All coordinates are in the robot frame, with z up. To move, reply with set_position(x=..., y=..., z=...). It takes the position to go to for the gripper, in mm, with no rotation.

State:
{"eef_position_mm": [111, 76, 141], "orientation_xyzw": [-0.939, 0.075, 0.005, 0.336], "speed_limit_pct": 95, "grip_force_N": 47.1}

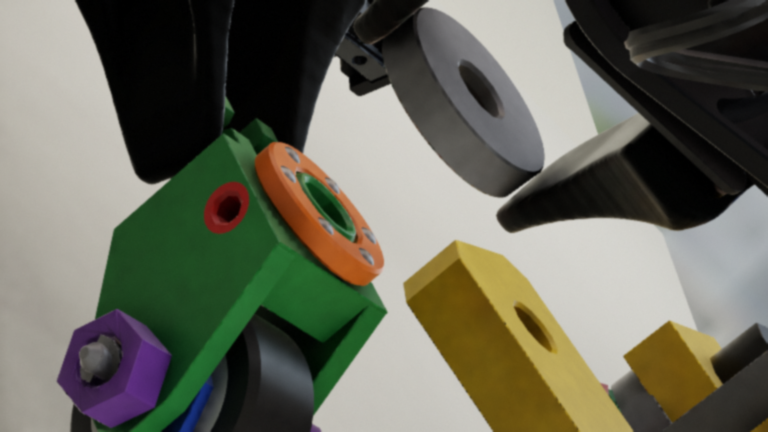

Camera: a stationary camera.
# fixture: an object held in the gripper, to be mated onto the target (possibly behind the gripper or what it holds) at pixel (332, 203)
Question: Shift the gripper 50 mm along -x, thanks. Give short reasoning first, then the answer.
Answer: Now at [111, 76, 141]
Move by [-50, 0, 0]
x: 111 - 50 = 61
y: 76 + 0 = 76
z: 141 + 0 = 141
=> set_position(x=61, y=76, z=141)
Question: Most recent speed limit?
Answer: 95%
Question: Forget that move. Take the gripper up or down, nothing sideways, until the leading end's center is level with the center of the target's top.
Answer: set_position(x=111, y=76, z=106)
